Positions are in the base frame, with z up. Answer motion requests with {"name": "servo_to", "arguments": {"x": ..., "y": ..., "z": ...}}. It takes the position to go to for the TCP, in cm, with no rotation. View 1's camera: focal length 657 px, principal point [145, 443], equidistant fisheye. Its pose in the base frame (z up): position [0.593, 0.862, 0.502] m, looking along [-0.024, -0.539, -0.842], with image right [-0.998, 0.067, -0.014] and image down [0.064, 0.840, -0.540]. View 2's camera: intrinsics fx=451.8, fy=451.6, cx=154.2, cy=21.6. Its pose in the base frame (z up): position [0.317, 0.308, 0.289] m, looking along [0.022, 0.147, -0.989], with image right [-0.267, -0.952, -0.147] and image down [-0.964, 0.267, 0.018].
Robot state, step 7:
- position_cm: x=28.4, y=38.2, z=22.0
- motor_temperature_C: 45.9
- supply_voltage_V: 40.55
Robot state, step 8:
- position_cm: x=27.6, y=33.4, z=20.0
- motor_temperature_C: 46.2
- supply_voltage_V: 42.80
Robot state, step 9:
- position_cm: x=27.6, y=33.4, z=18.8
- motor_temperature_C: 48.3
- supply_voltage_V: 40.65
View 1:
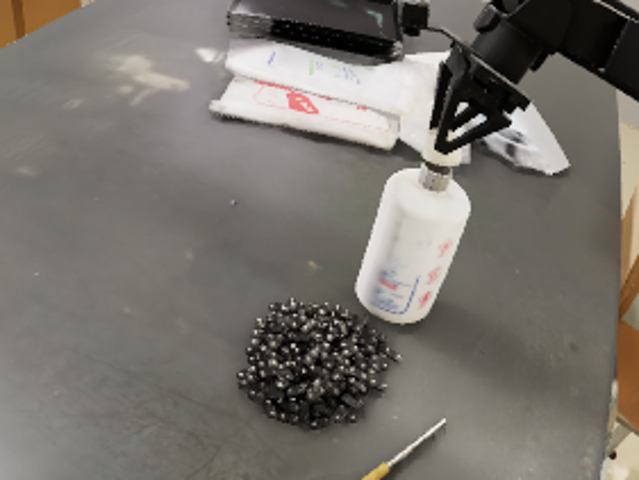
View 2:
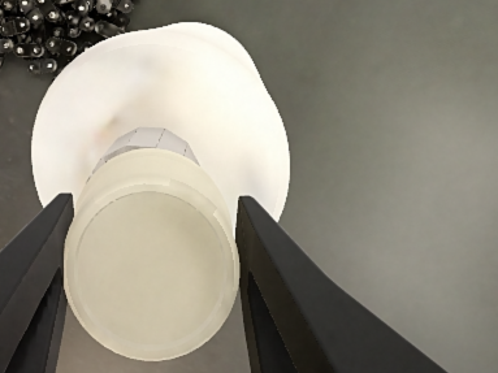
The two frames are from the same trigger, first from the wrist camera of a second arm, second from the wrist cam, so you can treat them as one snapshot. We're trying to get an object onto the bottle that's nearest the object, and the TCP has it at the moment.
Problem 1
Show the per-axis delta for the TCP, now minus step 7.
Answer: x=-0.8, y=-4.8, z=-3.2
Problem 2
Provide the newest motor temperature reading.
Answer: 48.3 C
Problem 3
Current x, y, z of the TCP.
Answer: x=27.6, y=33.4, z=18.8
